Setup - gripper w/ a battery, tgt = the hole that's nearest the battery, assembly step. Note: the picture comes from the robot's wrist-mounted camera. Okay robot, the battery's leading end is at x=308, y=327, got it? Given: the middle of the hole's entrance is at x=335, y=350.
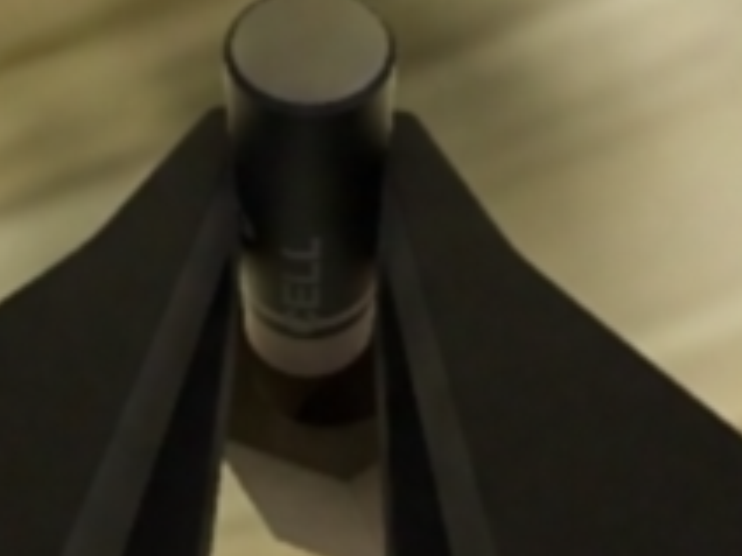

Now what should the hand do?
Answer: Tilt the battery's rear end 10° left and 7° farther from the camera, pivoting on its leading end. Shift the battery 0.004 m closer to the camera. Then push it straight in.
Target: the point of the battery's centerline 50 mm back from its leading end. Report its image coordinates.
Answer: x=310, y=45
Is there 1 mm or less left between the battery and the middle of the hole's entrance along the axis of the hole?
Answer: Yes
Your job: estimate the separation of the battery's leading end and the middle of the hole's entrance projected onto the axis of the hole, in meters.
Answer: 0.001 m
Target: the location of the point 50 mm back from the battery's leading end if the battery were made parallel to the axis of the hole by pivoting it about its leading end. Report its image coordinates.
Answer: x=193, y=24
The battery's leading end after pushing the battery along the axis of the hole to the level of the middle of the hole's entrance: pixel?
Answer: x=310, y=330
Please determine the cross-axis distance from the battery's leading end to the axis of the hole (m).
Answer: 0.004 m
